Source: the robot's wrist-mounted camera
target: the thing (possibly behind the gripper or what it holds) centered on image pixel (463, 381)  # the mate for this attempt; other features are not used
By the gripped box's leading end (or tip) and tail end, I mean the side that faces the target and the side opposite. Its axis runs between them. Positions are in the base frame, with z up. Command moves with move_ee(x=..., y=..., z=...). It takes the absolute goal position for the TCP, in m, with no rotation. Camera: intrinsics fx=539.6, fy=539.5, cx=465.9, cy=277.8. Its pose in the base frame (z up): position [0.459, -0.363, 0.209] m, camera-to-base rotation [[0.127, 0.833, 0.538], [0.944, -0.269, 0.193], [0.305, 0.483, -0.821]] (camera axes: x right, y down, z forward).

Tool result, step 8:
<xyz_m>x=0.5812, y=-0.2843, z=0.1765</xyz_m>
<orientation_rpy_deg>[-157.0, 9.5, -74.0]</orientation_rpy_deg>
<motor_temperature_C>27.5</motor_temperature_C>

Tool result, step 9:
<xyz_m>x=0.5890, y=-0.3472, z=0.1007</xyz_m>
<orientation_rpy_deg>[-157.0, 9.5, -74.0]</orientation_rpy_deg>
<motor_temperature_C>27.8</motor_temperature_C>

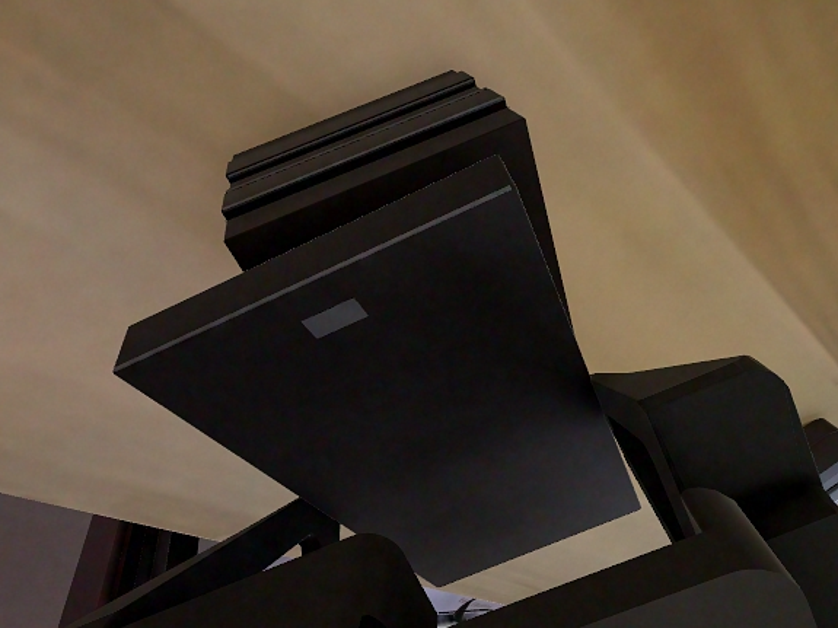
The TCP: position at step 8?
x=0.5812, y=-0.2843, z=0.1765
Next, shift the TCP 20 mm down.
move_ee(x=0.5890, y=-0.3472, z=0.0807)
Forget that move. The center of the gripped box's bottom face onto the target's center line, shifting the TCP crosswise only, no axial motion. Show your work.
Now at x=0.5890, y=-0.3472, z=0.1007
Move by x=0.0057, y=0.0100, z=0.0000
x: 0.5890 + 0.0057 = 0.5947
y: -0.3472 + 0.0100 = -0.3372
z: 0.1007 + 0.0000 = 0.1007
So: move_ee(x=0.5947, y=-0.3372, z=0.1007)
